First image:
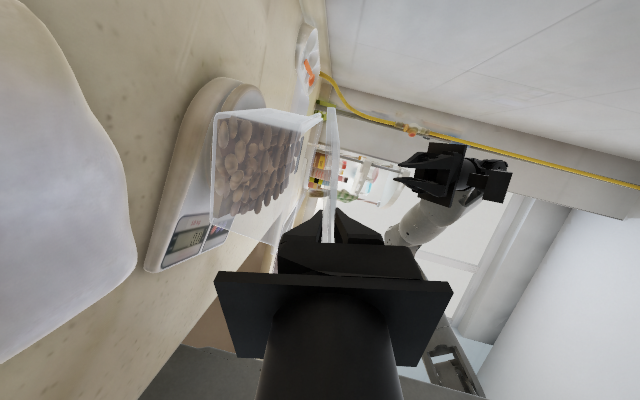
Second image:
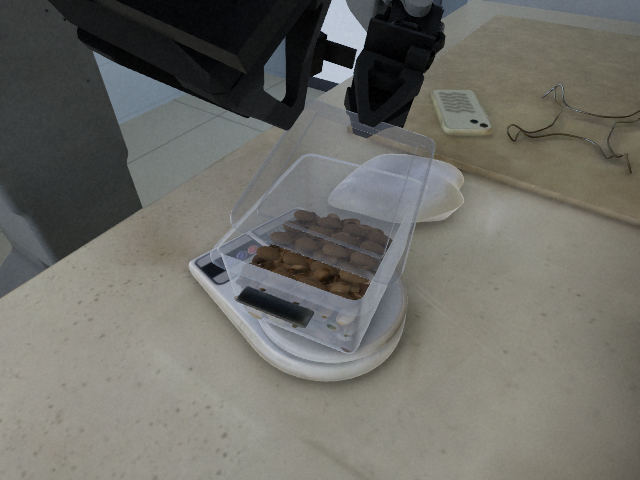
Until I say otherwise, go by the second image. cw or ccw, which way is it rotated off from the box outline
ccw

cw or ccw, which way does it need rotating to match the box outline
cw

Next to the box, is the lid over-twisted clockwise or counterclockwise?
counterclockwise

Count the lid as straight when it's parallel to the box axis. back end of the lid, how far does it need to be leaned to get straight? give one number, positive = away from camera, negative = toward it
+9°

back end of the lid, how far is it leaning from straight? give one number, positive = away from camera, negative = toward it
-9°

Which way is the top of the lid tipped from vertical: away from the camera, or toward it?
toward

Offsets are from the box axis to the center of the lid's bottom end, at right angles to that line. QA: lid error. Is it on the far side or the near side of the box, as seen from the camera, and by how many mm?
Far side, 10.2 mm

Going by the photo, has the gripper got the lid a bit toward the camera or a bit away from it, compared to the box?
A bit away from the camera, 10.2 mm.

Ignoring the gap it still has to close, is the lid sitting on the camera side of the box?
No

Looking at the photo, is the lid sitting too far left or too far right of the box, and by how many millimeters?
Too far right, 11.5 mm

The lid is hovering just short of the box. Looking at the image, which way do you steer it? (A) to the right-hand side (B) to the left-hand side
B

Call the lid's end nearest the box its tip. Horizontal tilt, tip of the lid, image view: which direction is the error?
Left
